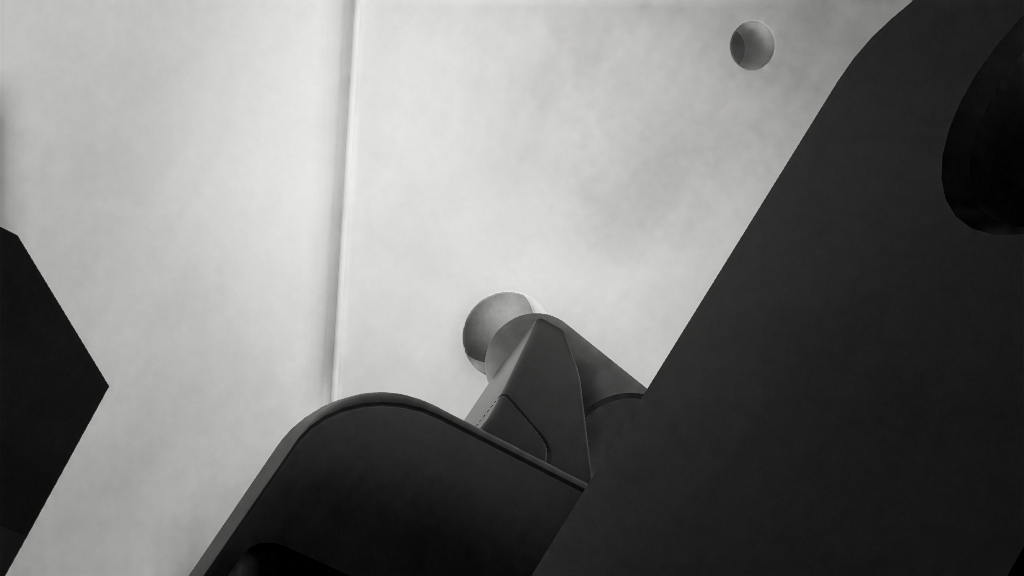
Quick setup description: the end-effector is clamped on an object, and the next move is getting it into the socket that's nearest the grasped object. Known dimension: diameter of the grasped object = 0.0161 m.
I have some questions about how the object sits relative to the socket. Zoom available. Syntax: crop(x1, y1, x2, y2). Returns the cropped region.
crop(370, 230, 640, 500)
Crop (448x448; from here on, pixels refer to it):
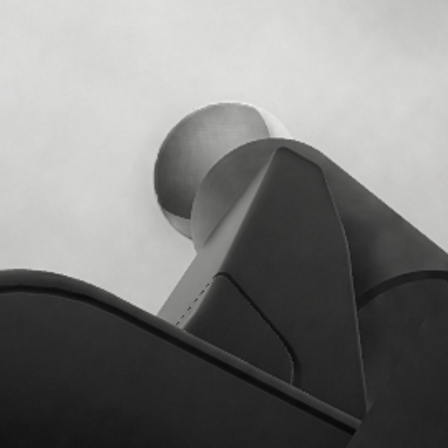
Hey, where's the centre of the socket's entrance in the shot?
(227, 175)
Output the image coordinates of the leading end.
(271, 218)
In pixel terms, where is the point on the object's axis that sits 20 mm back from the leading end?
(323, 273)
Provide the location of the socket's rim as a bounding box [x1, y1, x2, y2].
[155, 103, 298, 247]
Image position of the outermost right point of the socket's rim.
(298, 172)
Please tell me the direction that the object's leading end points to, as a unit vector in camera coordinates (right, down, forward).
[-0.21, -0.17, 0.96]
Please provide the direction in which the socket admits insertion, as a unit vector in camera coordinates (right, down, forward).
[-0.21, -0.15, 0.97]
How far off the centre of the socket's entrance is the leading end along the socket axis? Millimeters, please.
33.0 mm
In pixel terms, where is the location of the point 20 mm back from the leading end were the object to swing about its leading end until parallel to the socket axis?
(323, 268)
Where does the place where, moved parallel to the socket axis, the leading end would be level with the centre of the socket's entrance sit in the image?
(206, 155)
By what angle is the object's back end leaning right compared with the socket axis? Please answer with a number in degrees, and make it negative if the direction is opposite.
0
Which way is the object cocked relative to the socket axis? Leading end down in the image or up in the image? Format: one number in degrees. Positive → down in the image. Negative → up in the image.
-1
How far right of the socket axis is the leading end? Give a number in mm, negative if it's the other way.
-2.4
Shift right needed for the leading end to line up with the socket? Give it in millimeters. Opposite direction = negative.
2.4
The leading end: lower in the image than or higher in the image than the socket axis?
Higher
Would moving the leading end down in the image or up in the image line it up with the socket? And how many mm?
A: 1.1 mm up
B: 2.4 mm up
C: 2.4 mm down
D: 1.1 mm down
C
